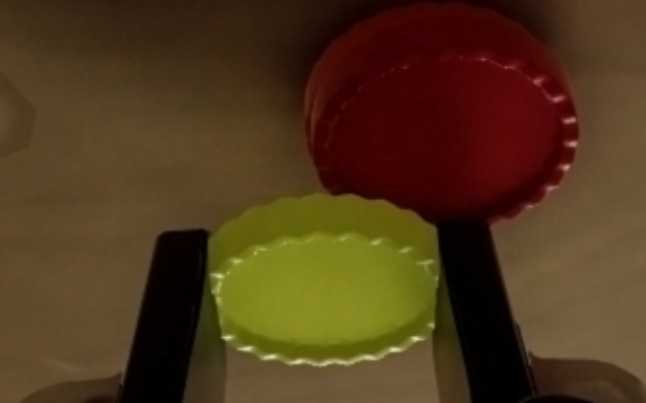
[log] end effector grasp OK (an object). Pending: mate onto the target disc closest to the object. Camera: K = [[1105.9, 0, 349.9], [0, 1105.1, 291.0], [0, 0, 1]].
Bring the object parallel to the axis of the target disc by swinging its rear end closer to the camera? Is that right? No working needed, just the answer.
yes
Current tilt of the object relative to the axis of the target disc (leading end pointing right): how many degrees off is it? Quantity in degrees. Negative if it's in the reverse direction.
-1
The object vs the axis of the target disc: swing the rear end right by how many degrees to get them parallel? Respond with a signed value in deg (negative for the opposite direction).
-1
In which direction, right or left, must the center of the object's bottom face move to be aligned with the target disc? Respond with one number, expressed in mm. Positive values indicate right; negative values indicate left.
+15.4
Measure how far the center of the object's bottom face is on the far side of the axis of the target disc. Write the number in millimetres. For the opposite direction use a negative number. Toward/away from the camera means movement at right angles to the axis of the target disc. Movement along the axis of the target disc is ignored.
+14.3
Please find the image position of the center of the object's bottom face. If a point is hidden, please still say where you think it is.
[325, 266]
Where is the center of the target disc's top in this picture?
[445, 151]
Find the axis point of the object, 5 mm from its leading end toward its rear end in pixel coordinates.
[326, 299]
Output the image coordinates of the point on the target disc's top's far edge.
[443, 238]
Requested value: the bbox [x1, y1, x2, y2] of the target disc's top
[312, 48, 580, 237]
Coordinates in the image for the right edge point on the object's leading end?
[450, 258]
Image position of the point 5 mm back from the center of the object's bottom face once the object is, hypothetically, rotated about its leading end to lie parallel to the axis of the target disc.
[325, 297]
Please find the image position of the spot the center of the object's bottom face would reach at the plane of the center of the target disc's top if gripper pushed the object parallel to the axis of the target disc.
[325, 235]
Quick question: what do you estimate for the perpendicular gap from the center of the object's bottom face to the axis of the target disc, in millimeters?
21.0
